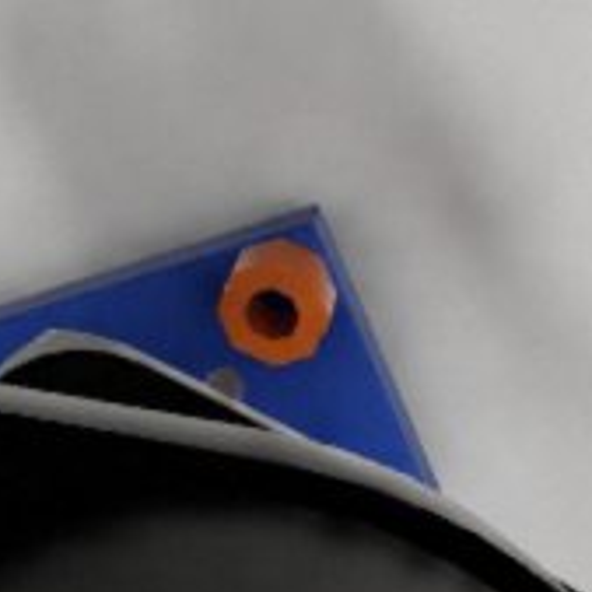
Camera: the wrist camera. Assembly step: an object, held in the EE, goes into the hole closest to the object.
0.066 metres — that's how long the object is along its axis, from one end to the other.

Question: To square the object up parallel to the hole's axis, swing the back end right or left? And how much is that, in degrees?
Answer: Unclear from this view: probably between 24° left and 4° right. I'd look again from closer, or from another side.
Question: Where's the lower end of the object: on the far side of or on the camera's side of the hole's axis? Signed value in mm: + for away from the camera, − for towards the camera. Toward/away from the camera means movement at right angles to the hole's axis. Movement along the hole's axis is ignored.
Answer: +9.0
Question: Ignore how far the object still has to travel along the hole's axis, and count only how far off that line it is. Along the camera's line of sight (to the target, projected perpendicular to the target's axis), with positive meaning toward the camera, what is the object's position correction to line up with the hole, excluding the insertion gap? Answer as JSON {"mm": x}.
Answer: {"mm": 9.0}
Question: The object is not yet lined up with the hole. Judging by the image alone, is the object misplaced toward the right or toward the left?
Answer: Toward the left
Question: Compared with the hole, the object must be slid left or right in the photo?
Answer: Right
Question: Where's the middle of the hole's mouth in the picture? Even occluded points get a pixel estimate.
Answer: x=271, y=314
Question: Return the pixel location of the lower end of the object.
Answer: x=227, y=374
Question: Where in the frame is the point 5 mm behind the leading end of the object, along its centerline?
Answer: x=223, y=389
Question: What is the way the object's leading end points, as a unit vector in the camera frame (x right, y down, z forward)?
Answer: [0.24, -0.24, 0.94]
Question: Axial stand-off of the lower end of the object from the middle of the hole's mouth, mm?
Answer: 10.8 mm
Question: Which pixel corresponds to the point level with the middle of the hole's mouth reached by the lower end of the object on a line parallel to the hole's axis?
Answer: x=239, y=346
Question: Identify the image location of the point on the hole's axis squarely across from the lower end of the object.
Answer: x=261, y=342
